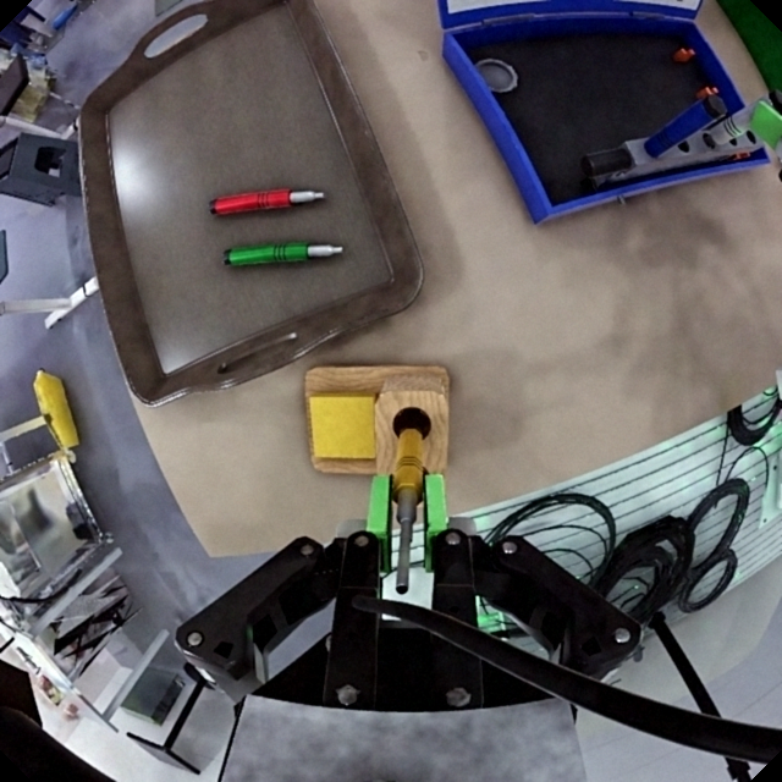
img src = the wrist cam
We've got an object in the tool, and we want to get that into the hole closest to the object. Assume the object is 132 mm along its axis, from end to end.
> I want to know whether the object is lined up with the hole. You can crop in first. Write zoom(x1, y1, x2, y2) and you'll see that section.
zoom(360, 390, 490, 520)
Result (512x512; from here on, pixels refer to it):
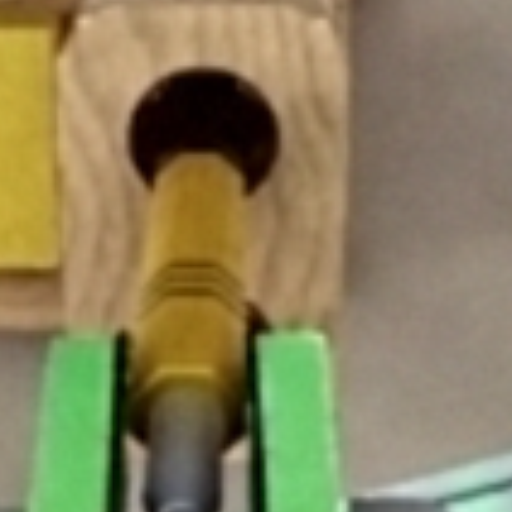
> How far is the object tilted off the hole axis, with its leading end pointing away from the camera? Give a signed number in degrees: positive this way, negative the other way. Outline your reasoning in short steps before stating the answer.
If it were straight, the object would be seen about 20° from end-on
It's seen about 21° from end-on
Its back end leans 21 - 20 = 1° further from the camera, so its leading end points nearer to the camera
Answer: -1
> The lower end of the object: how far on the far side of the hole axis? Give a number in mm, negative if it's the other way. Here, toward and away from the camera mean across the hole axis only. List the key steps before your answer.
Leading end at (200, 174), hole at (203, 139)
Gap along the axis ≈ 6.5 mm
Pushed straight in, it lands at (201, 160)
Its miss has a component of 21.6 px further from the camera
Scale that way ≈ 5.89 px/mm
Offset = 21.6 / 5.89 = 3.7 mm
Answer: +3.7
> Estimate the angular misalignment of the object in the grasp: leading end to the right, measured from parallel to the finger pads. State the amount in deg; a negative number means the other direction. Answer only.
+1
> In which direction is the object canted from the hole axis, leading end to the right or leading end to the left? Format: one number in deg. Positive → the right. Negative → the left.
0
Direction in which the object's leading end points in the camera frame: [0.07, -0.24, 0.97]
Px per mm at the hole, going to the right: 6.3
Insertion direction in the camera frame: [0.07, -0.23, 0.97]
